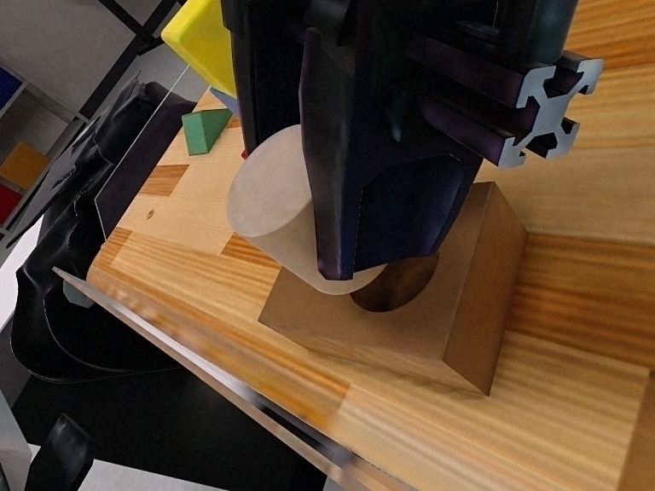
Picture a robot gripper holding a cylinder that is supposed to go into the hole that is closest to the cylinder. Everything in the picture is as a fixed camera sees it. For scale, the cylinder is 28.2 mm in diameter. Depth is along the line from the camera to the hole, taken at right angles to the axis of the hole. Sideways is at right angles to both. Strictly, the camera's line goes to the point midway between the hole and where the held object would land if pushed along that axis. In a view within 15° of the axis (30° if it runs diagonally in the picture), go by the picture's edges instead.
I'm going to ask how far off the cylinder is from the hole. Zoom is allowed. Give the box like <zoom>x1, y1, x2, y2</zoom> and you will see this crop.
<zoom>150, 140, 480, 470</zoom>
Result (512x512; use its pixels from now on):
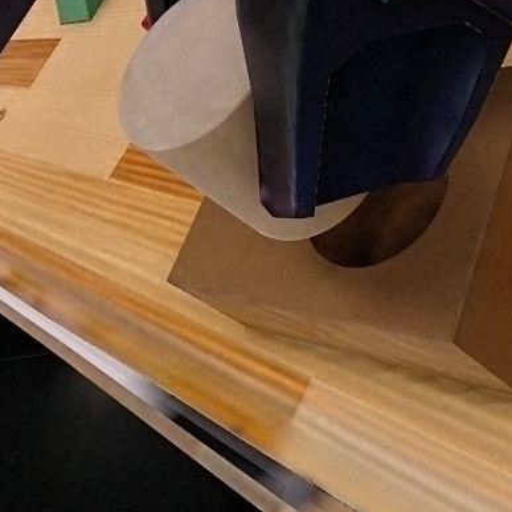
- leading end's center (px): (309, 161)
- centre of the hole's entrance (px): (372, 191)
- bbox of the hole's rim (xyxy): [305, 122, 448, 267]
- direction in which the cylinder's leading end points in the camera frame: [0.56, 0.46, 0.69]
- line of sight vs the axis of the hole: 45°
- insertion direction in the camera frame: [0.61, 0.50, 0.62]
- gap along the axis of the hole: 15 mm
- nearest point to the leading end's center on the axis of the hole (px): (324, 147)

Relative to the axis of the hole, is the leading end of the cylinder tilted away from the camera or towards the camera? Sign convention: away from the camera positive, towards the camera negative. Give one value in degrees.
5
